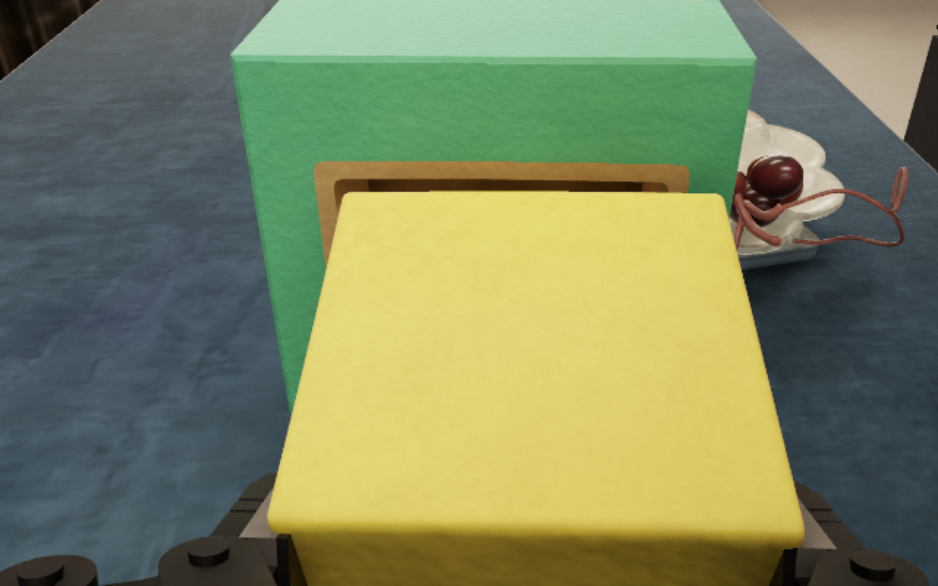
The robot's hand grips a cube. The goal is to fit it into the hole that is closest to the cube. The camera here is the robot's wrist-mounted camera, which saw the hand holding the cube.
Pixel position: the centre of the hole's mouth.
(499, 320)

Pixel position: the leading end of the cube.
(526, 323)

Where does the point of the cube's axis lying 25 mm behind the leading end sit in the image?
(527, 417)

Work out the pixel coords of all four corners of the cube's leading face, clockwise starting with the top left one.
(342, 186), (723, 189), (671, 430), (379, 424)

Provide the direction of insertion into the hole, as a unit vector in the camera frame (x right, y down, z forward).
[0.06, -0.55, 0.83]

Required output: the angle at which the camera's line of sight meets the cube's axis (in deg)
46

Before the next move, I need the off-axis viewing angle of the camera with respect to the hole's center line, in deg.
35

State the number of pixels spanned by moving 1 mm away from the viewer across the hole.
3.5

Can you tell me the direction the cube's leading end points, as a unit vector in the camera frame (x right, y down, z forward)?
[0.05, -0.69, 0.72]

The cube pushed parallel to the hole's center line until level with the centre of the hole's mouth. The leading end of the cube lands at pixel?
(527, 283)

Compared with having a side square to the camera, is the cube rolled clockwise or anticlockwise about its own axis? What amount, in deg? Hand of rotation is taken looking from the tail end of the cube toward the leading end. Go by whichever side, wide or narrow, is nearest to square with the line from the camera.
1 deg clockwise

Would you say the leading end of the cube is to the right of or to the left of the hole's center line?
Right

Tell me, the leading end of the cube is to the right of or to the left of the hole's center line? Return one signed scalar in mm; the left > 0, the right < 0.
-6.2

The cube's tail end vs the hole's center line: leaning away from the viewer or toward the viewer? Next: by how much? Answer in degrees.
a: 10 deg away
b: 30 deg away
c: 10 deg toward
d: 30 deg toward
a

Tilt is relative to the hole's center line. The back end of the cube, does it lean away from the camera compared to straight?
Yes

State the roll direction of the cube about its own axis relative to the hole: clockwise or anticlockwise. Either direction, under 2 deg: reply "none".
none

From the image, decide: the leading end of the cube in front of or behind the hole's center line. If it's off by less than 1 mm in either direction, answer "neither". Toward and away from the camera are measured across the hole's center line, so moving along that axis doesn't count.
In front

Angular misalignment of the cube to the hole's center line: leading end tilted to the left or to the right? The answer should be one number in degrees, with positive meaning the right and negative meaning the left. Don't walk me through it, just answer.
-1

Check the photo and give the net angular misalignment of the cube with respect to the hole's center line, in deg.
10
